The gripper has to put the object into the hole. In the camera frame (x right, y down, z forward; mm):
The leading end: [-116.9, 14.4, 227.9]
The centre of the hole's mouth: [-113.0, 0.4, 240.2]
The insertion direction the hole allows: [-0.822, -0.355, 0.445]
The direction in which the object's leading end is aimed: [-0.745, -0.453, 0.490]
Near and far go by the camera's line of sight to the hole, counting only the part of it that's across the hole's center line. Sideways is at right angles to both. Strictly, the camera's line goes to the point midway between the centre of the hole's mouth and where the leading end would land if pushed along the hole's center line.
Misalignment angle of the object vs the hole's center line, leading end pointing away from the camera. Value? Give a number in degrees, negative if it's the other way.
1
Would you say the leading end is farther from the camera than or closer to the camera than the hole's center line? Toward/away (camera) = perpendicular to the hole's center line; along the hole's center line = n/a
Closer
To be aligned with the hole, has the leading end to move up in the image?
Yes
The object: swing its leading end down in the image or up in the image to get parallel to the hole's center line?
Down
